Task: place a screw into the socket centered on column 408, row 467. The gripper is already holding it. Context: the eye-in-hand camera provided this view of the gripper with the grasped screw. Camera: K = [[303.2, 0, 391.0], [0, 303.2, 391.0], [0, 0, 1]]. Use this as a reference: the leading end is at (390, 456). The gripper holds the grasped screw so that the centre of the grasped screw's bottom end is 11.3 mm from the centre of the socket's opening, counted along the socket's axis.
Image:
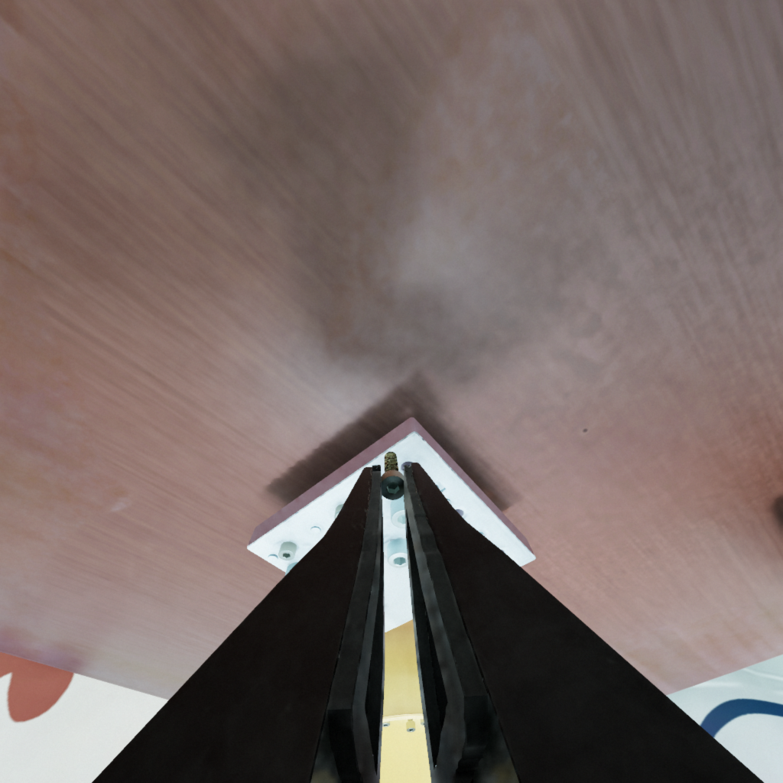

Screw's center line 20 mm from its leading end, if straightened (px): (392, 494)
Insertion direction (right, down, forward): [-0.04, -0.45, 0.89]
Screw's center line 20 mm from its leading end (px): (392, 481)
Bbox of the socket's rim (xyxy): [401, 461, 415, 473]
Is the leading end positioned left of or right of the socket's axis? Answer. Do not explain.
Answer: Left
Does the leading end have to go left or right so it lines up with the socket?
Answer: Right
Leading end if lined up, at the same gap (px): (410, 486)
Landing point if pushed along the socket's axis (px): (389, 438)
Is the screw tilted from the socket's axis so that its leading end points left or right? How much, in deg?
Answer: Left, 1°
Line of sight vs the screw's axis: 23°
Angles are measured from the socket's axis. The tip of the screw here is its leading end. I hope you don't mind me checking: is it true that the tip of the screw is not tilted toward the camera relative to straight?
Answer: Yes
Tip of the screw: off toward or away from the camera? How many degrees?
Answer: Away, 16°
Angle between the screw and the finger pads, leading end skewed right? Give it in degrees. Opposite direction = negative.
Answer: -1
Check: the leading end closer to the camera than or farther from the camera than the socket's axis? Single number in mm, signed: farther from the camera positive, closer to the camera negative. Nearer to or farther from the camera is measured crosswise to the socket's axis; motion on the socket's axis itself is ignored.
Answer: -16.5
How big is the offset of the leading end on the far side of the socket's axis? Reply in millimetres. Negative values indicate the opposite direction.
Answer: -16.5
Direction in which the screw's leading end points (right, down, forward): [-0.04, -0.19, 0.98]
